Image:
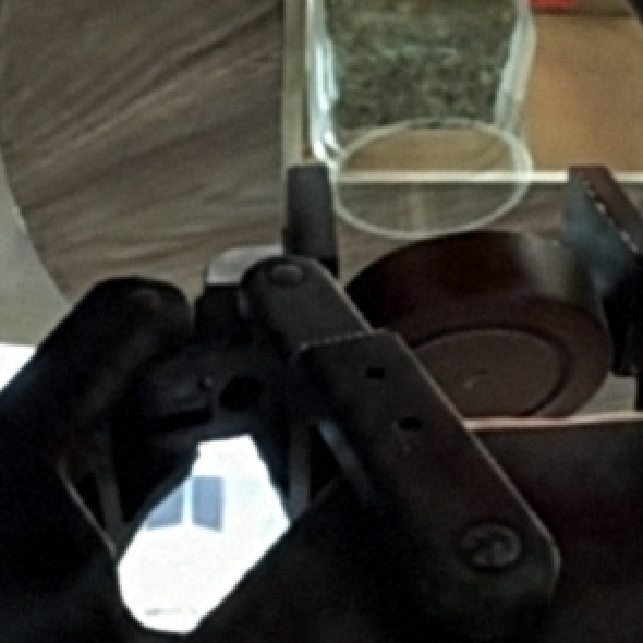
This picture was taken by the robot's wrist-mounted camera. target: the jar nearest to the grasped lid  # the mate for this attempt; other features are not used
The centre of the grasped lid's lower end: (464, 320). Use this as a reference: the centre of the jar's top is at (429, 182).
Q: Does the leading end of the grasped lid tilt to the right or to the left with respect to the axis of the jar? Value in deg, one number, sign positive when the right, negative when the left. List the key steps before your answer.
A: Leading end at (464, 320)
10 mm back along its center line: (472, 371)
If it were straight, that would be at (470, 376)
The difference has a component of 1.9 px to the right
At about 6.34 px/mm, that's 1.9 / 6.34 = 0.3 mm
Its rear end leans asin(0.3 / 10) = 2° that way, so its leading end points to the left
Answer: -2
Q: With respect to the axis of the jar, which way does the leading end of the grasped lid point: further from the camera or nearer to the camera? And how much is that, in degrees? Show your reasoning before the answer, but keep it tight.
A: If it were straight, the grasped lid would be seen about 64° from end-on
It's seen about 54° from end-on
Its rear end leans 64 - 54 = 10° nearer to the camera, so its leading end points further from the camera
Answer: further, 10°
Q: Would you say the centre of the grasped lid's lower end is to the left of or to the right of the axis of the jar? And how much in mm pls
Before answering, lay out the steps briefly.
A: Leading end at (464, 320), jar at (429, 182)
Gap along the axis ≈ 30.8 mm
Pushed straight on, it lands at (446, 166)
Its miss has a component of 18.7 px to the right
Scale that way ≈ 5.5 px/mm
Offset = 18.7 / 5.5 = 3.4 mm
Answer: right, 3.4 mm
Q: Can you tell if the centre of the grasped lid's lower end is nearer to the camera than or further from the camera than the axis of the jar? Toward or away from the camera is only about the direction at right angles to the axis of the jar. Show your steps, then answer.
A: Leading end at (464, 320), jar at (429, 182)
Gap along the axis ≈ 30.8 mm
Pushed straight on, it lands at (446, 166)
Its miss has a component of 14.2 px nearer to the camera
Scale that way ≈ 3.16 px/mm
Offset = 14.2 / 3.16 = 4.5 mm
Answer: nearer
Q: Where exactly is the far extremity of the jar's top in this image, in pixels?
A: (436, 237)
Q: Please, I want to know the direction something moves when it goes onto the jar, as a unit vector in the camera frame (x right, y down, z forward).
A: [0.00, -0.84, 0.54]
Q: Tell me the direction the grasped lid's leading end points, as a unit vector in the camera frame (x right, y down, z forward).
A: [0.01, -0.73, 0.68]
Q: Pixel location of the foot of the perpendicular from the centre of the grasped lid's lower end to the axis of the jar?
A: (445, 334)
